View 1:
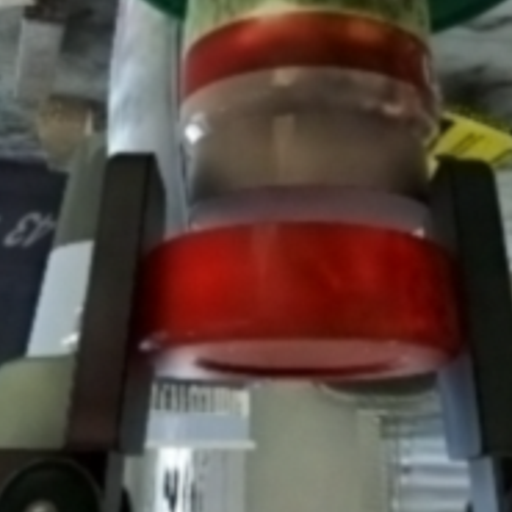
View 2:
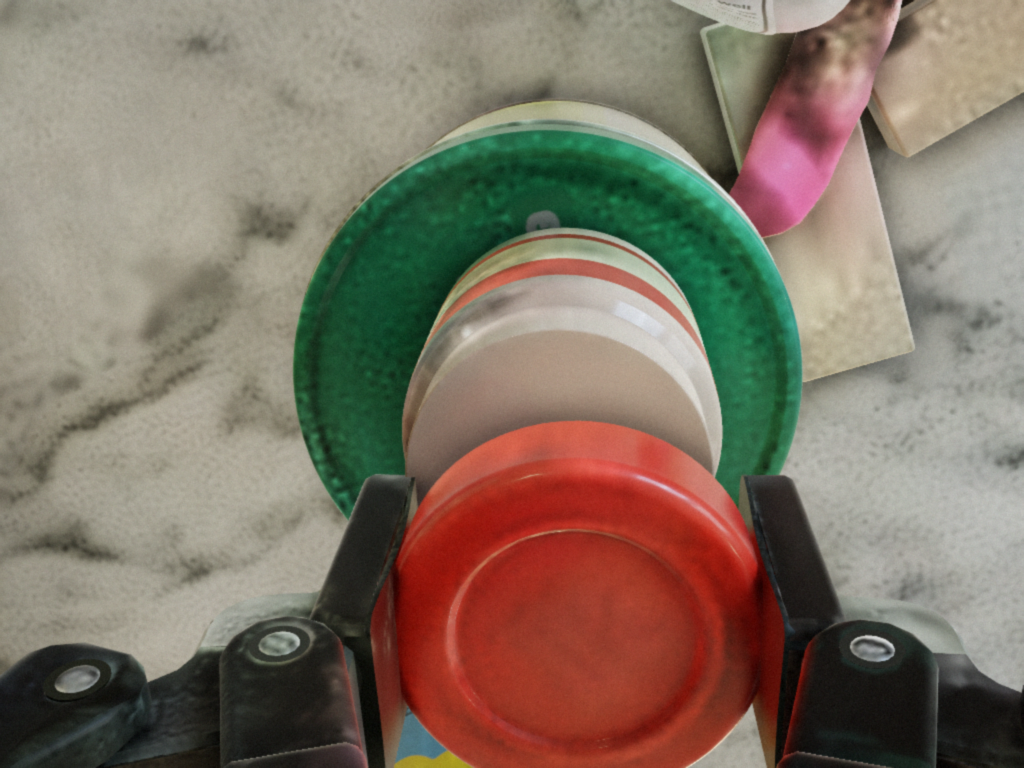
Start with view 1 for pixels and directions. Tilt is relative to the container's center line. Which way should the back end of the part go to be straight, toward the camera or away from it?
Away from the camera, by 2°.
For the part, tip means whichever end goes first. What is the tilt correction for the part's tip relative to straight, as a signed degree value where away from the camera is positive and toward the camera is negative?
-2°
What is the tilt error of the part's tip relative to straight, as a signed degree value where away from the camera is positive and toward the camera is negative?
+2°
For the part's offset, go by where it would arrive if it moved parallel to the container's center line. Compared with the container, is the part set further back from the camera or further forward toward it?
Further forward
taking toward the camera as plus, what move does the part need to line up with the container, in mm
-10.4 mm
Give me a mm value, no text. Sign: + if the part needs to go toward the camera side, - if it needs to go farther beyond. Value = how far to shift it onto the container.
-10.4
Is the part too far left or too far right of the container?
left
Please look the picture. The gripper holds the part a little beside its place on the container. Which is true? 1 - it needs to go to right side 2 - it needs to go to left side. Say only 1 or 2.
1
